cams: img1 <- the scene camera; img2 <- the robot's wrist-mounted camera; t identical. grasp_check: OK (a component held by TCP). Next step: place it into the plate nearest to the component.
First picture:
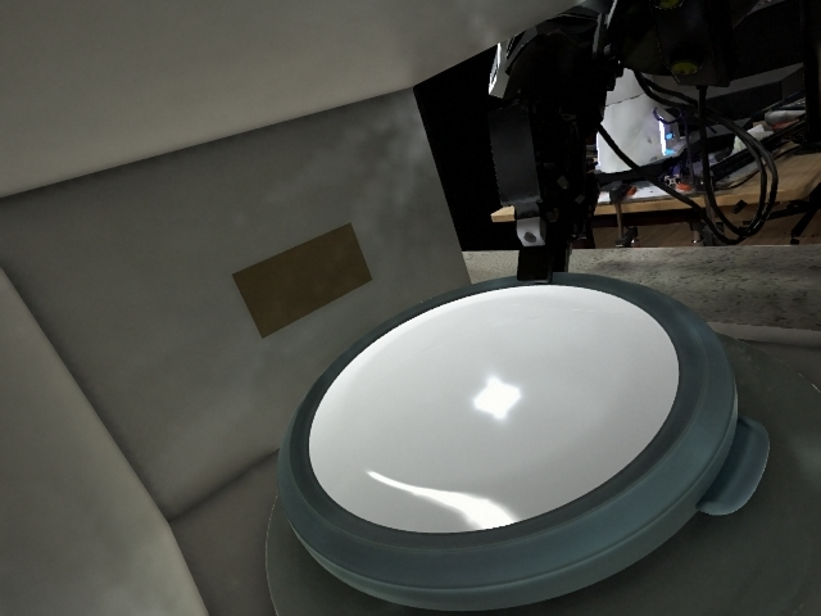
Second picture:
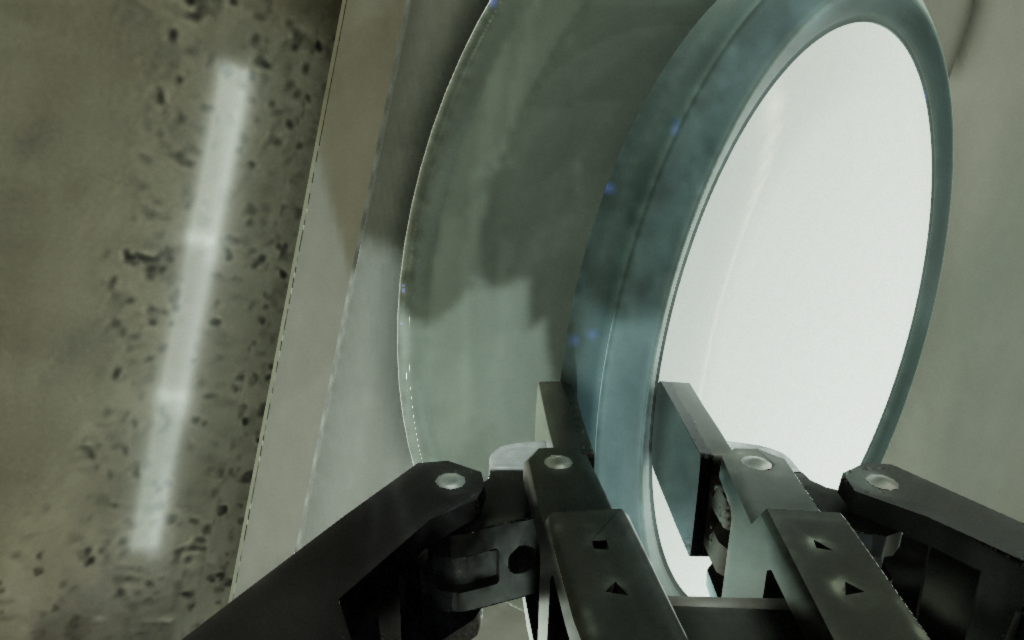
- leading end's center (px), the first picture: (489, 395)
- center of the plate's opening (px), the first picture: (515, 430)
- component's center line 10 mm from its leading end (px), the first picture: (484, 380)
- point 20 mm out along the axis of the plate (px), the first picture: (505, 398)
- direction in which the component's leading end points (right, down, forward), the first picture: [0.34, 0.85, 0.41]
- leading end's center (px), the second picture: (784, 309)
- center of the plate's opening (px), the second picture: (737, 266)
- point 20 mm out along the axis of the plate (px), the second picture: (789, 280)
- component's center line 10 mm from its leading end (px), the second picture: (814, 315)
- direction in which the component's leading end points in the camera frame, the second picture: [-0.70, -0.23, 0.68]
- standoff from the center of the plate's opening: 20.2 mm
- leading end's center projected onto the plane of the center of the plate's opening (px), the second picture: (732, 293)
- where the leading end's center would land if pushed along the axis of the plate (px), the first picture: (499, 427)
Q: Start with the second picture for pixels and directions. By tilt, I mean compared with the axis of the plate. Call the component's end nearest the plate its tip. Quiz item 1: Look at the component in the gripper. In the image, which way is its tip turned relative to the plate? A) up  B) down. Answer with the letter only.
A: B
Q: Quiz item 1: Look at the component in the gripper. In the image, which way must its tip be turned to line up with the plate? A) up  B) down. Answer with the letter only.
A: A
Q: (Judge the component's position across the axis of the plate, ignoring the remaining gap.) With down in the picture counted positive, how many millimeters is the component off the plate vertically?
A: 9.4 mm
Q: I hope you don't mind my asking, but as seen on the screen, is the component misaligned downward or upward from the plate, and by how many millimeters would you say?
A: Downward, 9.4 mm
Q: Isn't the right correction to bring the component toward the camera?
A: Yes
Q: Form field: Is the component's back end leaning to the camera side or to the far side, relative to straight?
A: The back end leans 5° to the far side.
